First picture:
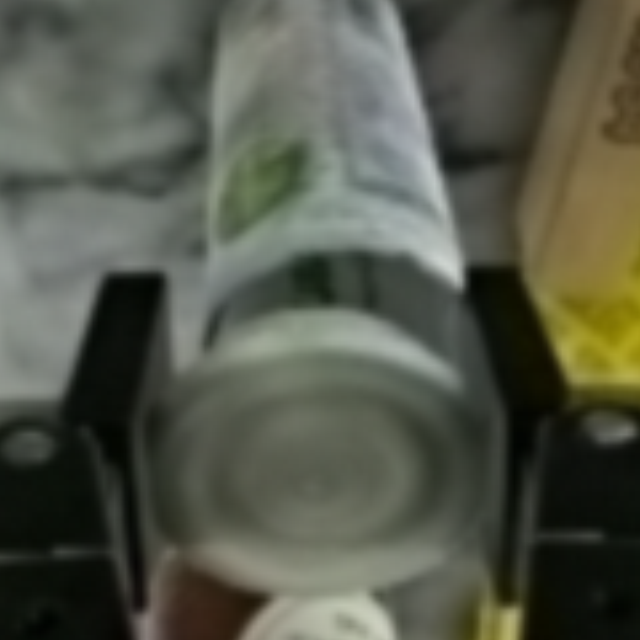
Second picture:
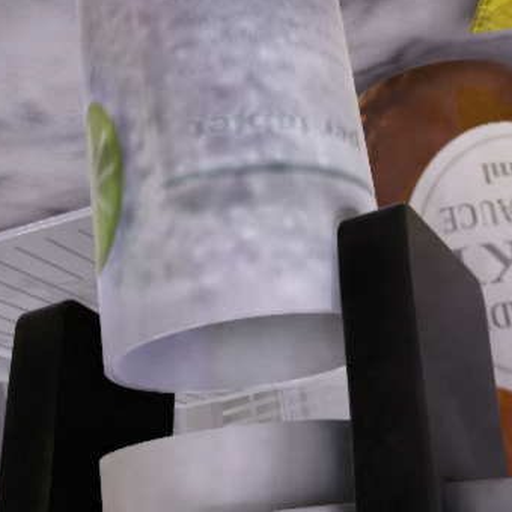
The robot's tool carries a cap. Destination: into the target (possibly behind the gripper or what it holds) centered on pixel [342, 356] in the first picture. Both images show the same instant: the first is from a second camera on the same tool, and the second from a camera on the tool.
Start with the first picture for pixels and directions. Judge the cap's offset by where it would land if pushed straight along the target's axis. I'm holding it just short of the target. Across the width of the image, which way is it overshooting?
To the left.
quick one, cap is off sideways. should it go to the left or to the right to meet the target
to the right
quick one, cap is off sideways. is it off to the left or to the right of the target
to the left
